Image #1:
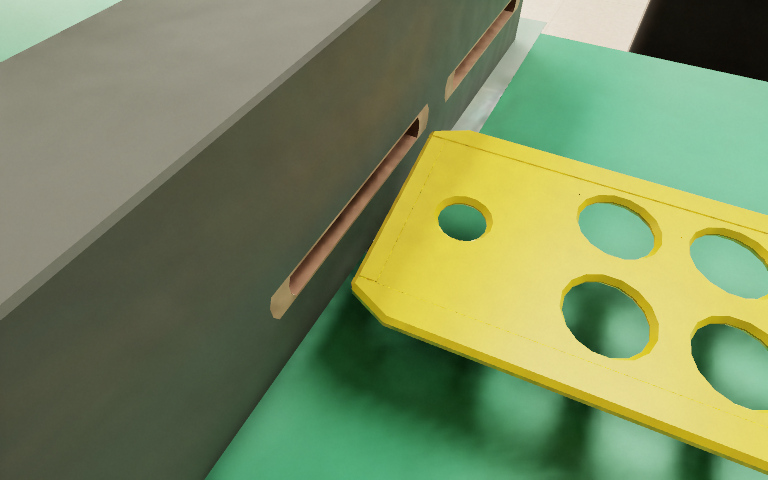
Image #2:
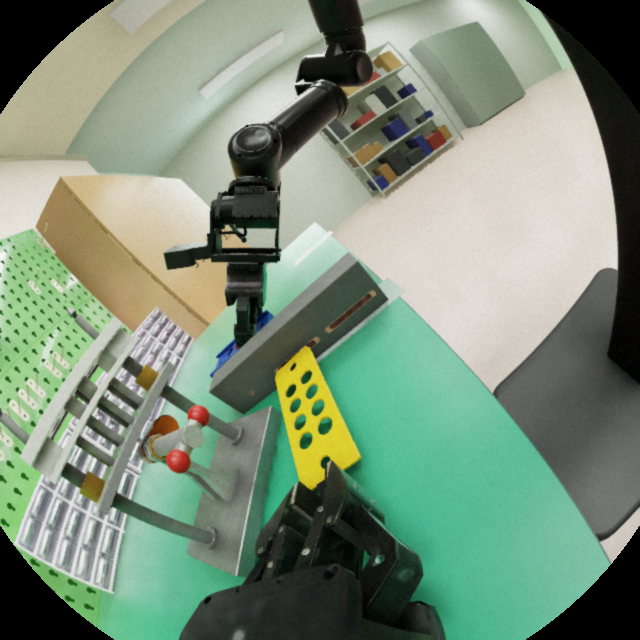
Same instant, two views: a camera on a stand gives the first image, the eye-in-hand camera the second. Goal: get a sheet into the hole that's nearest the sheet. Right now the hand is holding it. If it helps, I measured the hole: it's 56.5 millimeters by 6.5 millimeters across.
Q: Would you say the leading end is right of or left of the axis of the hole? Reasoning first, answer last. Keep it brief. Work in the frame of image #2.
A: Leading end at (291, 359), hole at (296, 356)
Gap along the axis ≈ 9.6 mm
Pushed straight in, it lands at (290, 354)
Its miss has a component of 5.8 px left
Scale that way ≈ 0.88 px/mm
Offset = 5.8 / 0.88 = 6.6 mm
=> Left
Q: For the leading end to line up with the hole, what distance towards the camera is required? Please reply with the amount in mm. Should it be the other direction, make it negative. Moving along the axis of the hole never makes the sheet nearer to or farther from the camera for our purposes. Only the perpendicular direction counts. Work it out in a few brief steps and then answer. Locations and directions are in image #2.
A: Image #2: leading end at (291, 359), hole at (296, 356)
Image #1: leading end at (395, 200), hole at (364, 195)
Let g be the gap along the axis, d the offset away from image #2's camera, and s the offset to the right in image #2
s ≈ -6.5 mm
In image #2 it looks 3.4 mm out along the axis: 0.58 g + 0.81 d + 0.02 s = 3.4
In image #1 it looks 6.3 mm out along the axis: 0.92 g + 0.07 d + 0.38 s = 6.3
Solving: g = 9.7 mm, d = -2.6 mm
=> -2.6
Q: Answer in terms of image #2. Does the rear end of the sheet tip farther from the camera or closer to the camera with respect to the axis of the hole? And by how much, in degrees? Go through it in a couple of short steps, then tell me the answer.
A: If it were straight, the sheet would be seen about 36° from end-on
It's seen about 36° from end-on
Its rear end leans 36 - 36 = 0°
=> 0°
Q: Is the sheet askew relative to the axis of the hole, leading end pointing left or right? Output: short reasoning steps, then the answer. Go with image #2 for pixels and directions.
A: Leading end at (291, 359)
50 mm back along its center line: (300, 389)
If it were straight, that would be at (293, 391)
The difference has a component of 6.8 px right
At about 1.06 px/mm, that's 6.8 / 1.06 = 6.4 mm
Its rear end leans asin(6.4 / 50) = 7° that way, so its leading end points left
=> Left
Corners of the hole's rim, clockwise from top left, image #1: (419, 115), (418, 135), (293, 299), (287, 280)
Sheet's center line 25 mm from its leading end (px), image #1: (517, 240)
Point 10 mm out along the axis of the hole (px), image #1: (404, 210)
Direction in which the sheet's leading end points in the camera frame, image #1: [-0.93, -0.32, 0.20]
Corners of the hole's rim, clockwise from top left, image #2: (277, 368), (313, 339), (316, 342), (281, 371)
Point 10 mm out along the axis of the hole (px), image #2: (297, 361)
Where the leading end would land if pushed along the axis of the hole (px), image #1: (354, 184)
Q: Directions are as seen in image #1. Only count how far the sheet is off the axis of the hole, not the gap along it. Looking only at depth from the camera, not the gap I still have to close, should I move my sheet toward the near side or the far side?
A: Toward the far side.
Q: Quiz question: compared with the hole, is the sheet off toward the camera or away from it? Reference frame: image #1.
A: Toward it
